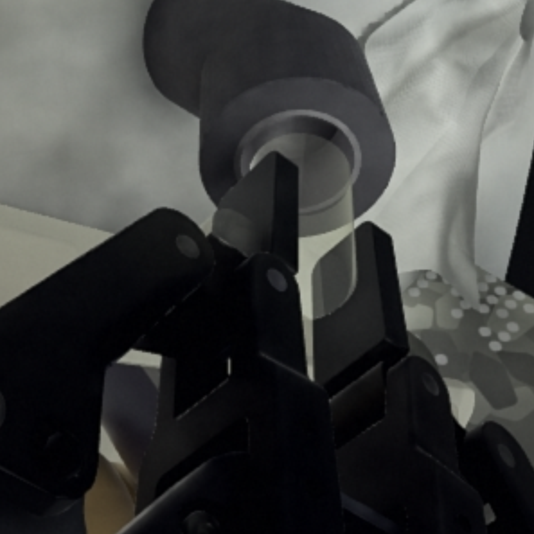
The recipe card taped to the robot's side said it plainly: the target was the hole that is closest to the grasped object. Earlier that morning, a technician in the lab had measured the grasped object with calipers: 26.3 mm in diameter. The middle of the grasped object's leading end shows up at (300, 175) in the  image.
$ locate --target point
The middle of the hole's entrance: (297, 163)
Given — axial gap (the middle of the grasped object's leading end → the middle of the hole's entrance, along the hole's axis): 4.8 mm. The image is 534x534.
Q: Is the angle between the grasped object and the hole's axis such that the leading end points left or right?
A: Right
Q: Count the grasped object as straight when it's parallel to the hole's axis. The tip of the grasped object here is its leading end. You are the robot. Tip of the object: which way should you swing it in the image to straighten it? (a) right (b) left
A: b
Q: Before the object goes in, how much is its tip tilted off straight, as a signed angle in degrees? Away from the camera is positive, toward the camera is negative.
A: +2°
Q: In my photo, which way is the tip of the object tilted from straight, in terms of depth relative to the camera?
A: Away from the camera
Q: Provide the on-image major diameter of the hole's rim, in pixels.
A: 114 px
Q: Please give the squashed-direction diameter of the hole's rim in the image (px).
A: 92 px
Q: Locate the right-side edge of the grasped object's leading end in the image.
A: (351, 171)
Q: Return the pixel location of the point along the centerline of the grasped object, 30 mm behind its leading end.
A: (299, 254)
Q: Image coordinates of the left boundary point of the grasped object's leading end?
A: (250, 180)
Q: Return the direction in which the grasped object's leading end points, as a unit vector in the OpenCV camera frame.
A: [0.09, -0.47, 0.88]
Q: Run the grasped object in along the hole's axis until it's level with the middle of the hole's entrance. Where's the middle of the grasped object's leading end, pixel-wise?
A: (298, 164)
